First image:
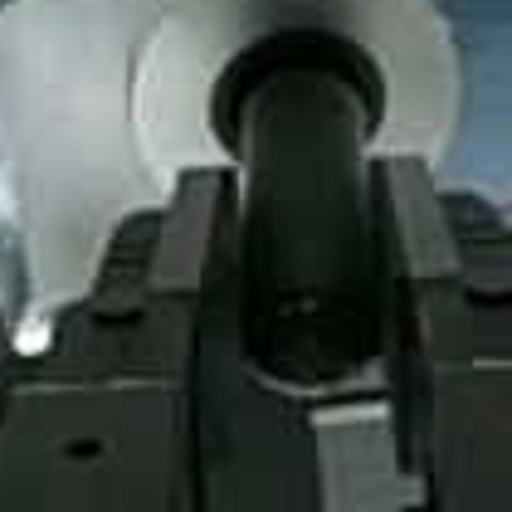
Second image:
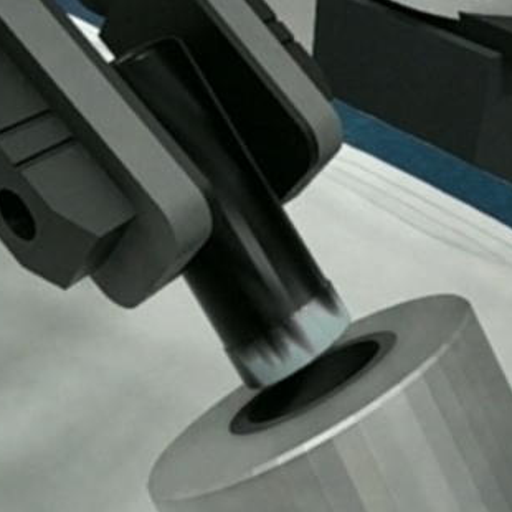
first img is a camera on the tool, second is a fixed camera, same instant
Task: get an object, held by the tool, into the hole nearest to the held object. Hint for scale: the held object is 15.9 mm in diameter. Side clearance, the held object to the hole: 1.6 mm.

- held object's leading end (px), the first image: [303, 119]
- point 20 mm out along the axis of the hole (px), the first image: [318, 193]
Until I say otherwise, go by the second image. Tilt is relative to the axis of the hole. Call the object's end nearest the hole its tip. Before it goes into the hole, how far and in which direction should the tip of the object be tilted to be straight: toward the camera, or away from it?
2.9° toward the camera
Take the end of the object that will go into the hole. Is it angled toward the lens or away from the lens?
Away from the lens
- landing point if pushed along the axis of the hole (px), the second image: [313, 379]
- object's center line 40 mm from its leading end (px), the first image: [311, 321]
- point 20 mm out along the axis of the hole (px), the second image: [249, 242]
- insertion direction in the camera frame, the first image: [-0.11, -0.54, 0.84]
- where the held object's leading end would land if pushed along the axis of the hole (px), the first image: [299, 103]
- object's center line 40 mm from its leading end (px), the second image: [143, 90]
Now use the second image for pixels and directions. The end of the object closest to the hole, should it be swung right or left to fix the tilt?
It should be swung left.
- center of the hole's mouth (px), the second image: [314, 379]
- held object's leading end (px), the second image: [299, 351]
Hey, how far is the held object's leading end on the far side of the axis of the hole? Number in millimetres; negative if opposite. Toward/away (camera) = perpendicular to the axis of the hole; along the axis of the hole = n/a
0.5
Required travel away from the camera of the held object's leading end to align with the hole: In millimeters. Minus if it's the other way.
-0.5
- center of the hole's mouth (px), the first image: [298, 106]
